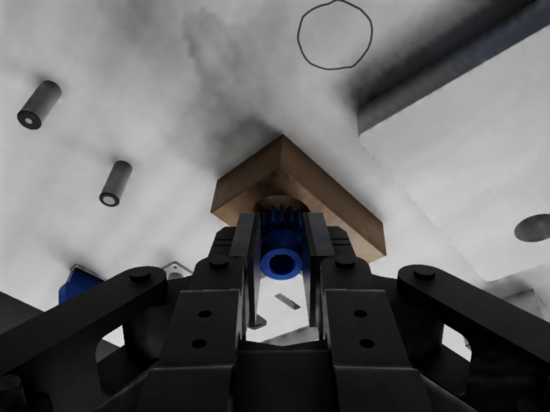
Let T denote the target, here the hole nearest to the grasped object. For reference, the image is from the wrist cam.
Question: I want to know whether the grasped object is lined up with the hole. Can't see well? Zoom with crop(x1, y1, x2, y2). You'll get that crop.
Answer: crop(220, 170, 370, 320)
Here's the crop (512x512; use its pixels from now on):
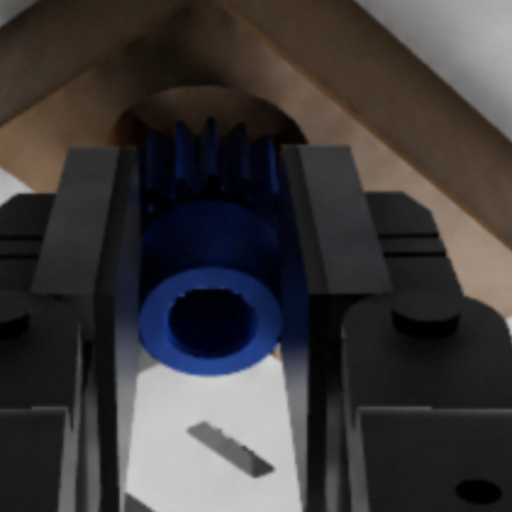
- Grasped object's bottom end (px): x=206, y=200
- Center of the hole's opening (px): x=208, y=158
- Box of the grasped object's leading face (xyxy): [108, 118, 305, 277]
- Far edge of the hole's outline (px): x=203, y=223
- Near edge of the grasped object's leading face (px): x=211, y=117
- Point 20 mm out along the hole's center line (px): x=197, y=301
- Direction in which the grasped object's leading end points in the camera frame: [-0.01, -0.56, 0.83]
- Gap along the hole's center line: 6 mm
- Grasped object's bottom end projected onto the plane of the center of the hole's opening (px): x=209, y=161
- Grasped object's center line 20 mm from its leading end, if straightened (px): x=195, y=350

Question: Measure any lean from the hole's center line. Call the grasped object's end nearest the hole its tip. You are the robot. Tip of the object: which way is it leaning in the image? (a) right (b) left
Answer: b

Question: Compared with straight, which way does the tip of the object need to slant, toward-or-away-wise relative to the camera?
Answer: Toward the camera

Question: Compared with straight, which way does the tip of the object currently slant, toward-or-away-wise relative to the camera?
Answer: Away from the camera
